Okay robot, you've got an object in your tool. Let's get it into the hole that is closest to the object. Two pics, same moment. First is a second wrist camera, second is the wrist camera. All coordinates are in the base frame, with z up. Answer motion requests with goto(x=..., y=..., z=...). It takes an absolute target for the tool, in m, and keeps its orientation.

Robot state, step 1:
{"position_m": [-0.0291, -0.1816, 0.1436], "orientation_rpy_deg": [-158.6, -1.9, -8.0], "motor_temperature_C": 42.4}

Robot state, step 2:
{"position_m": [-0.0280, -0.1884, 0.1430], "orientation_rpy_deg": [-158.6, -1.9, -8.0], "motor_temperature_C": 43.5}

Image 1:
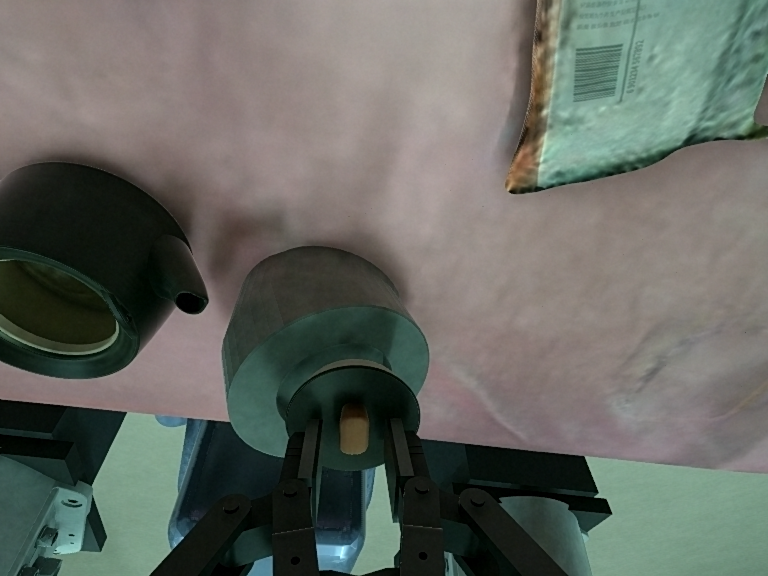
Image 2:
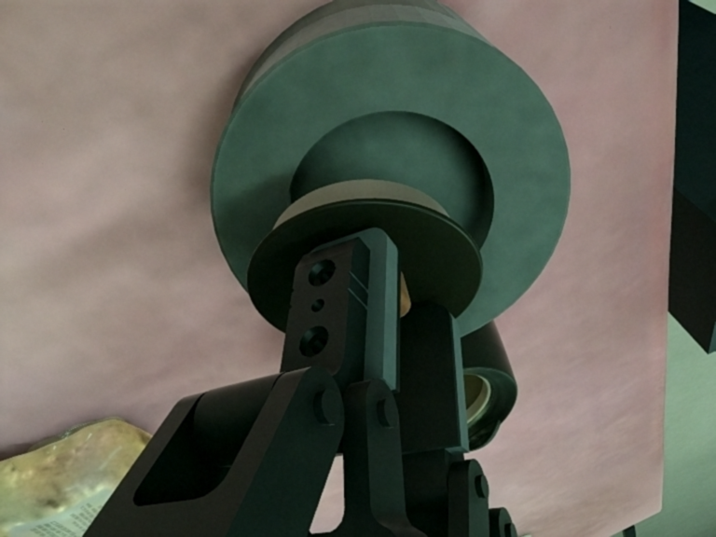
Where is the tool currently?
[-0.0280, -0.1884, 0.1430]

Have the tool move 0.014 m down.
goto(x=-0.0280, y=-0.1884, z=0.1290)

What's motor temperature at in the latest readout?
43.5 C

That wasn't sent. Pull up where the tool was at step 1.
[-0.0291, -0.1816, 0.1436]
